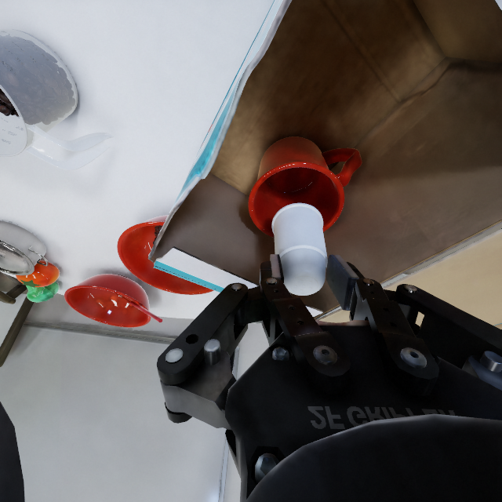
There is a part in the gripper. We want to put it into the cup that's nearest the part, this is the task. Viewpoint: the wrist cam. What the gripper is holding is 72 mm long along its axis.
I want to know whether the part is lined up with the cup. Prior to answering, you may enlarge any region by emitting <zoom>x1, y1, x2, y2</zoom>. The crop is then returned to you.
<zoom>200, 130, 400, 330</zoom>
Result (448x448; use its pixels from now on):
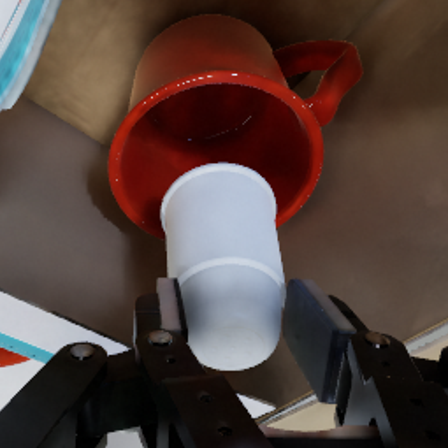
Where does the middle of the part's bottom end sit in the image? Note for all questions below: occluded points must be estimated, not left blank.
(217, 210)
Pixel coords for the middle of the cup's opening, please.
(212, 174)
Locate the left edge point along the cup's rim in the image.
(118, 186)
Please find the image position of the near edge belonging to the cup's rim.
(204, 84)
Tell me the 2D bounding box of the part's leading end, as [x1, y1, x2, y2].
[161, 160, 274, 253]
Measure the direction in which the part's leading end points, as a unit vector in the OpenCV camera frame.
[0.08, -0.67, 0.74]
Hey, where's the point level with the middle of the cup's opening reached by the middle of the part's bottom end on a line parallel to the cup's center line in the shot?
(214, 180)
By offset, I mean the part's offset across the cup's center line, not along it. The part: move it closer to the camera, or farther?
Closer
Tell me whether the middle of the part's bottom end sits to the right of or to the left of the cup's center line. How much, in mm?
0.3 mm right
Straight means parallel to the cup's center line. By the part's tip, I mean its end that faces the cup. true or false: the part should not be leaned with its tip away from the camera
true
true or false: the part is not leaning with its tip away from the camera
false
